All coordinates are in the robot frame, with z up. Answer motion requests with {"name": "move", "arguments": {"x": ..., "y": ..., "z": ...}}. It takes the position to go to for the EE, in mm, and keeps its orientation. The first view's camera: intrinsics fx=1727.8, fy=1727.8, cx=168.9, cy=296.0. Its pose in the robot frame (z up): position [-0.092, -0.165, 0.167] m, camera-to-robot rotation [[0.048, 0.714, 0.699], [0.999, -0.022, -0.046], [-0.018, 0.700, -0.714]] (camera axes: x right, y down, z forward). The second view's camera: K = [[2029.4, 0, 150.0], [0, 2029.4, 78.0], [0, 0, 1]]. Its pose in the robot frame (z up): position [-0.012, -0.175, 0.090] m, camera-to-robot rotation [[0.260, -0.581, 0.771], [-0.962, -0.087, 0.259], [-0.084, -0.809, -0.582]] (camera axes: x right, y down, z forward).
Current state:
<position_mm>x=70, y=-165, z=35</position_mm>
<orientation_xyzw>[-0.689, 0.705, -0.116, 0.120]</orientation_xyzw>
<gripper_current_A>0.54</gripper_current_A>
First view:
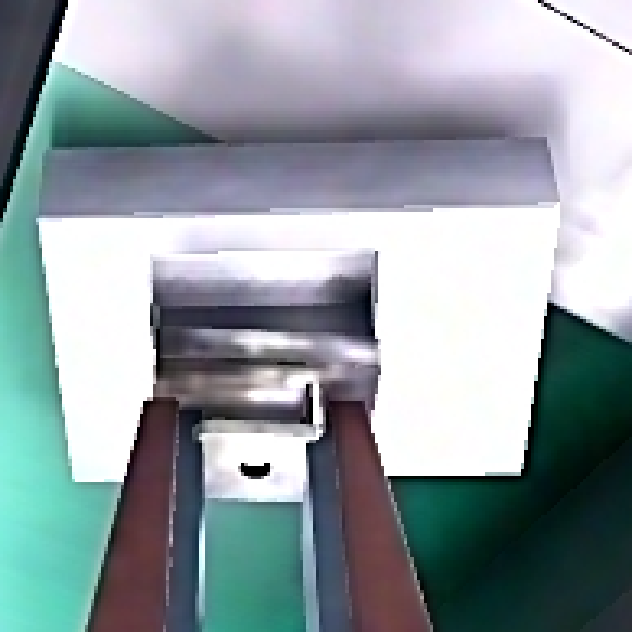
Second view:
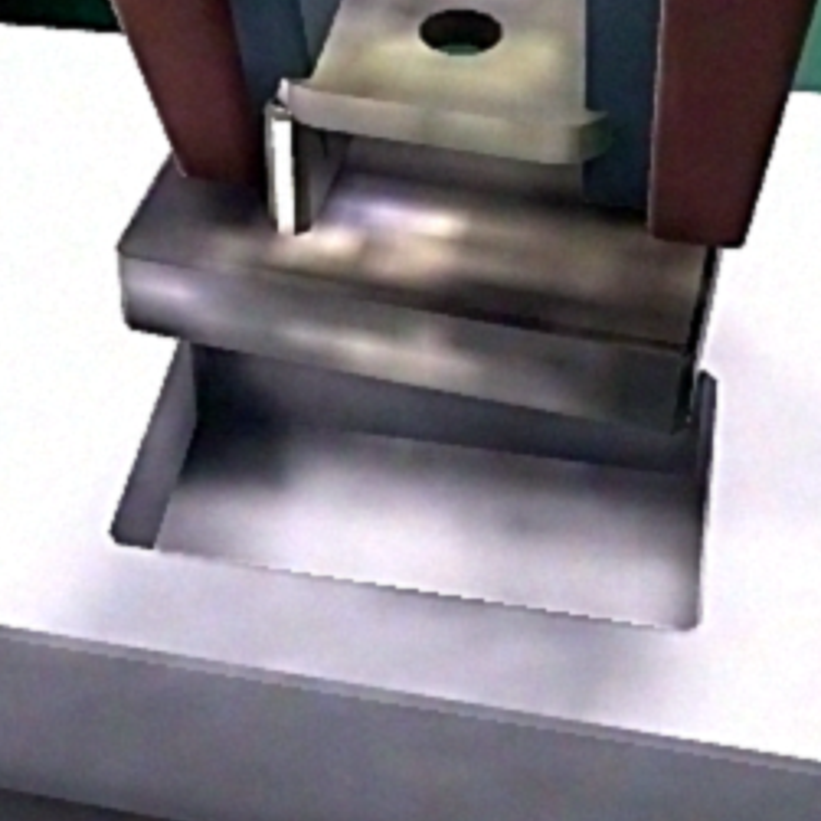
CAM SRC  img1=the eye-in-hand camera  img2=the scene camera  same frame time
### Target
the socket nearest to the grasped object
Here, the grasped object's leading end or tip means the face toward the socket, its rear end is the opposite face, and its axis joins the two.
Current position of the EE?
x=70, y=-165, z=35
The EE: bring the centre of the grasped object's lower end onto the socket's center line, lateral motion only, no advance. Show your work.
Now at x=70, y=-165, z=35
Move by x=-2, y=0, z=0
x: 70 - 2 = 68
y: -165 + 0 = -165
z: 35 + 0 = 35
Final answer: {"name": "move", "arguments": {"x": 68, "y": -165, "z": 35}}
